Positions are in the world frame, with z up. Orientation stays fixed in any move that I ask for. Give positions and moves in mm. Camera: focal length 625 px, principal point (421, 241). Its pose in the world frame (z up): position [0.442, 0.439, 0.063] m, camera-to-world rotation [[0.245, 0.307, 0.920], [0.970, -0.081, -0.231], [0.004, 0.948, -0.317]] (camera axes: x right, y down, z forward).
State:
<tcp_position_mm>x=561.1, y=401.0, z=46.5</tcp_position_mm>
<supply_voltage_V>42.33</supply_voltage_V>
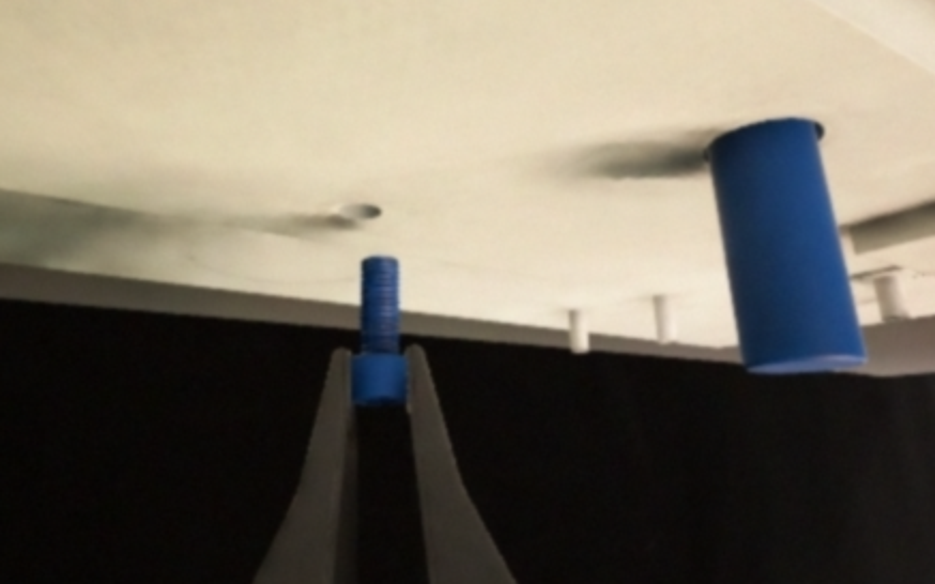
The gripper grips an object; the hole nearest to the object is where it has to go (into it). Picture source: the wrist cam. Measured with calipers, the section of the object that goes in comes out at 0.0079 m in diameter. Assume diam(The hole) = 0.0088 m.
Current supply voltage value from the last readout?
42.33 V
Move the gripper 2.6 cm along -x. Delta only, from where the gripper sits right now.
x=-26.0, y=0.0, z=0.0
